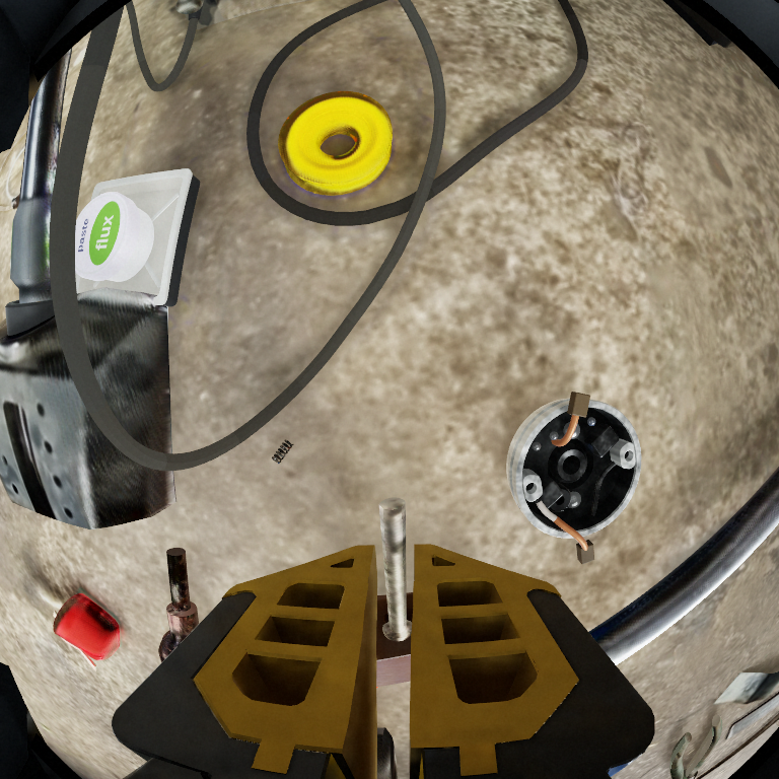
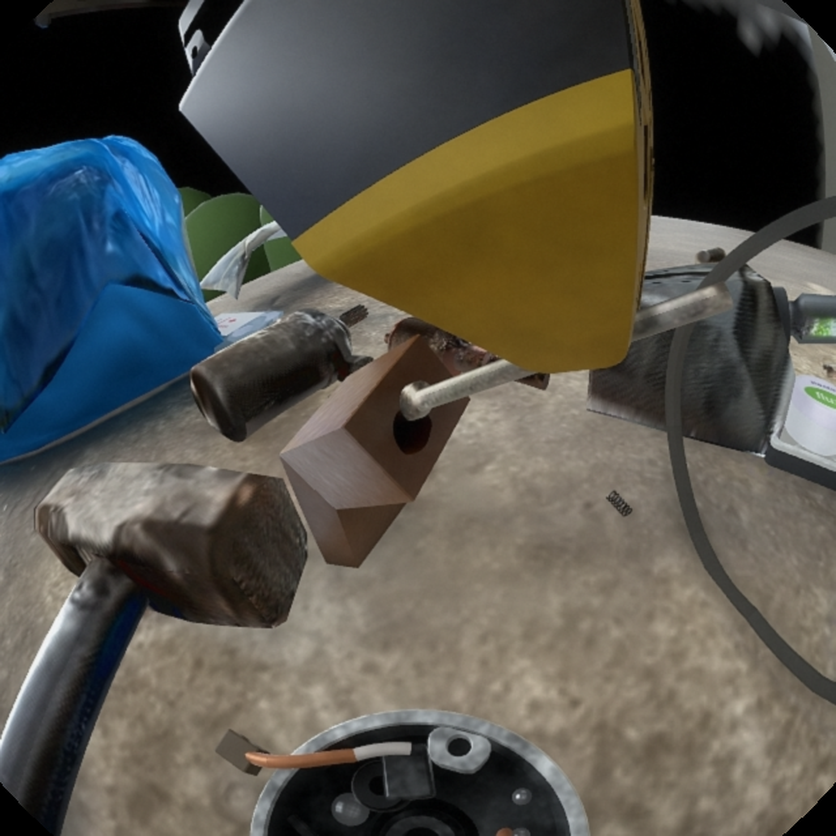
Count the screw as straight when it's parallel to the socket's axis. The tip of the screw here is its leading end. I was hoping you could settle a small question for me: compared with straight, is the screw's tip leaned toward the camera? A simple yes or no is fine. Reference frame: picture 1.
Yes
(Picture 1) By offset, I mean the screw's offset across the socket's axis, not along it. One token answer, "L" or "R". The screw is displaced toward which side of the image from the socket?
L
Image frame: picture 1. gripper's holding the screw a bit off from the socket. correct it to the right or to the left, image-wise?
to the right
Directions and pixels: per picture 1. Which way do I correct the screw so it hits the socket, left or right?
right
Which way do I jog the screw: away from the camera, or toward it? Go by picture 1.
away
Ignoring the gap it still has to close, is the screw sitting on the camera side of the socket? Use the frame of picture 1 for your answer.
Yes
